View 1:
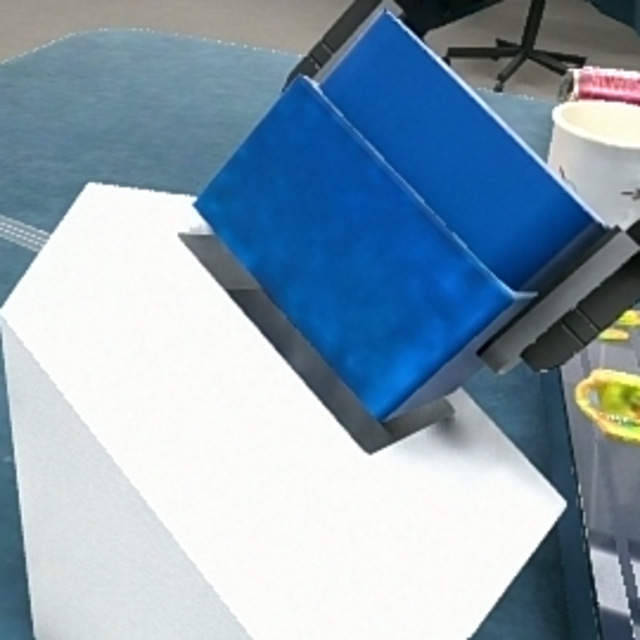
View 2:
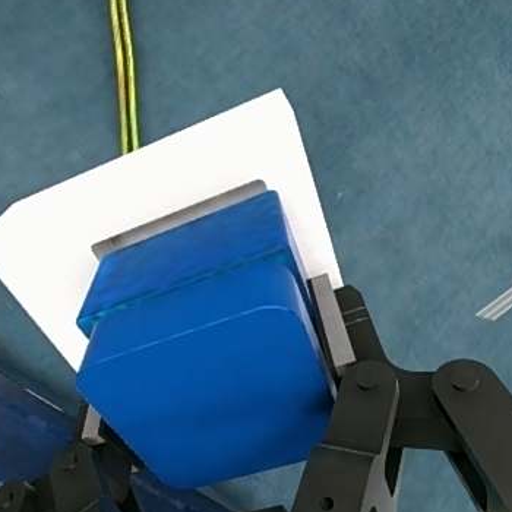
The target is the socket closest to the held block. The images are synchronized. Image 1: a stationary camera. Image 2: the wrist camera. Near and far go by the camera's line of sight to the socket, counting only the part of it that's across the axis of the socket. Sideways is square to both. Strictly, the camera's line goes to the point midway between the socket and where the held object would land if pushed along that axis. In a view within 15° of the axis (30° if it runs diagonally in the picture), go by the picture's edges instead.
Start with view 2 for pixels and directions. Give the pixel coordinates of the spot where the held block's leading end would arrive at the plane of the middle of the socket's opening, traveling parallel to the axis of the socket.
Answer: (222, 291)
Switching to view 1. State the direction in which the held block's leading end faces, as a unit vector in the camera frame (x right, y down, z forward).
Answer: [-0.65, 0.65, 0.40]
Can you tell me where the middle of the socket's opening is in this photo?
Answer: (329, 330)
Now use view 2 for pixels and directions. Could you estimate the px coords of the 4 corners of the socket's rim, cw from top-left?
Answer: (88, 245), (263, 176), (316, 328), (171, 373)
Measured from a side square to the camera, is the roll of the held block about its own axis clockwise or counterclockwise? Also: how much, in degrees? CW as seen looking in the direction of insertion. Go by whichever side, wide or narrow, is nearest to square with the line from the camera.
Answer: 24 degrees counterclockwise
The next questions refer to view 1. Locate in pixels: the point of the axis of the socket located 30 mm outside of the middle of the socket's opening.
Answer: (417, 237)
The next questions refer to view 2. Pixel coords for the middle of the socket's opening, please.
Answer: (210, 289)
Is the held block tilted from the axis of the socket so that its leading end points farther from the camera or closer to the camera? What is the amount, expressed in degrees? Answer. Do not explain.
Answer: 3 degrees closer
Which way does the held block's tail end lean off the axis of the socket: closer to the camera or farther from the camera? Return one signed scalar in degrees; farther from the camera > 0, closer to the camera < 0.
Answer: 3
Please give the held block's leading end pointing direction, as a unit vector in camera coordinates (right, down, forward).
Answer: [-0.02, -0.64, 0.77]
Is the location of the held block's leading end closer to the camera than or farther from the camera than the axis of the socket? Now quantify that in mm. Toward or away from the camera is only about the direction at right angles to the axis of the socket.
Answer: 1 mm farther
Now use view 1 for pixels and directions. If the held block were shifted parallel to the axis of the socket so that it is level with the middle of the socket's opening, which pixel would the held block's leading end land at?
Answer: (323, 319)
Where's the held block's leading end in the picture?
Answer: (335, 306)
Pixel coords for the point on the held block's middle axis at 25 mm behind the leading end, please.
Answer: (410, 229)
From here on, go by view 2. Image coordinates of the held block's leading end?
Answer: (222, 298)
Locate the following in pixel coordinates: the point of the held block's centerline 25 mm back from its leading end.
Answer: (221, 343)
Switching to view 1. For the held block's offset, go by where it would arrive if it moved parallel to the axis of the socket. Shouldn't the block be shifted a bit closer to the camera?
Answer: Yes
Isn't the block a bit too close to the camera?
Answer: No
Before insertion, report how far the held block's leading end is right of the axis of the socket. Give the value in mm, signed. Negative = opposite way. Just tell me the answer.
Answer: -3
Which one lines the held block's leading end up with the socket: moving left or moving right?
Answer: Right
